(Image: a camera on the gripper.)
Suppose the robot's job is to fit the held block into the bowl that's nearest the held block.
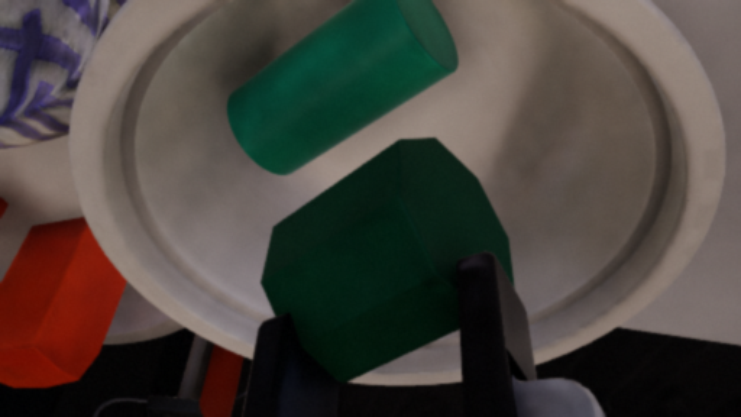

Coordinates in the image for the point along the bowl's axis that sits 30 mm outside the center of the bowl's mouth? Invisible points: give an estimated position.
(385, 330)
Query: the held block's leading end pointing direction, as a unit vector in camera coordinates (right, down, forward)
[0.05, -0.71, 0.71]
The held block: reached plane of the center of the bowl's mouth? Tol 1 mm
yes
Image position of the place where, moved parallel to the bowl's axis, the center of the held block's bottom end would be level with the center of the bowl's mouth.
(391, 194)
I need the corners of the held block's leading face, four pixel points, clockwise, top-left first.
(307, 213), (431, 132), (482, 180), (358, 251)
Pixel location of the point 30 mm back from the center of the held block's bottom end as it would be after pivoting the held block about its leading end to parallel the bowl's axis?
(387, 301)
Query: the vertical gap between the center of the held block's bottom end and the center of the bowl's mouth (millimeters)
0.9 mm
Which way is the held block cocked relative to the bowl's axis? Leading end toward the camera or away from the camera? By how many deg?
away, 1°
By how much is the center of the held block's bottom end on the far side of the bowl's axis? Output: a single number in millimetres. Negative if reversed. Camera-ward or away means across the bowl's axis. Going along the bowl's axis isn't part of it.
-12.1
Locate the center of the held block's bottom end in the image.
(391, 197)
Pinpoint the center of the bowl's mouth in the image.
(389, 228)
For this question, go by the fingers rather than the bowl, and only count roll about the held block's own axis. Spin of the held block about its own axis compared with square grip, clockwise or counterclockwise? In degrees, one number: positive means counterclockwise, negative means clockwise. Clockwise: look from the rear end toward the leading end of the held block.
14
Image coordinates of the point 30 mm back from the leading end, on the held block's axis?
(387, 299)
